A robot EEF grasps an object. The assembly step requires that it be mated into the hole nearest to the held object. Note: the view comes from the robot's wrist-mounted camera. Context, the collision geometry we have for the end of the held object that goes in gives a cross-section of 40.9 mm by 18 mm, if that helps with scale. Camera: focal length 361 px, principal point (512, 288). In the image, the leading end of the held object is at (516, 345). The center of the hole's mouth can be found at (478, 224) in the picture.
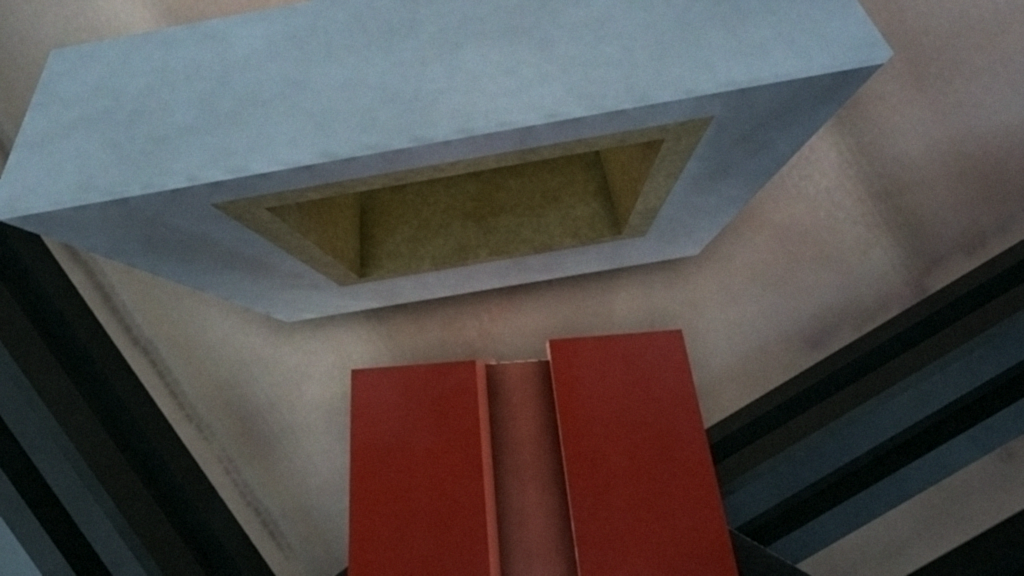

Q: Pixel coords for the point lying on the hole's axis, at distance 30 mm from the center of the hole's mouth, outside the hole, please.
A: (508, 452)

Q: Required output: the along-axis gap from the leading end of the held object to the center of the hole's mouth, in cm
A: 1.68

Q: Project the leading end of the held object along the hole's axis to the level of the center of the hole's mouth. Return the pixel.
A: (501, 241)

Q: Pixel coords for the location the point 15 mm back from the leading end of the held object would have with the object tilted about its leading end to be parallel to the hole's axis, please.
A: (533, 459)

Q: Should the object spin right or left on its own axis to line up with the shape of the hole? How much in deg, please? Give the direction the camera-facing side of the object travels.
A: 1.0° right

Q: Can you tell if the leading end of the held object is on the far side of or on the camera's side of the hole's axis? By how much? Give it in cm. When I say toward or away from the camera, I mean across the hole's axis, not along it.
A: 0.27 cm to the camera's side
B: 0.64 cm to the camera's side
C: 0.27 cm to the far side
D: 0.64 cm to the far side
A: D

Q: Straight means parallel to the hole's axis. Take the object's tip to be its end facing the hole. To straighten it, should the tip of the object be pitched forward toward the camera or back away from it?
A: The tip should be pitched back away from the camera.

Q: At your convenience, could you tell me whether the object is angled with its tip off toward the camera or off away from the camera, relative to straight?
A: Toward

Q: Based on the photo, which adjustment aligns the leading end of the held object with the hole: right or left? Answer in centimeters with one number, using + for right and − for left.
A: -0.30

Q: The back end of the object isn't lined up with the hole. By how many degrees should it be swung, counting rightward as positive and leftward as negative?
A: +2.5°

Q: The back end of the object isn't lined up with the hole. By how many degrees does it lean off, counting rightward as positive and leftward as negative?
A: -2.5°

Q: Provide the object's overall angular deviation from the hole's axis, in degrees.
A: 8.8
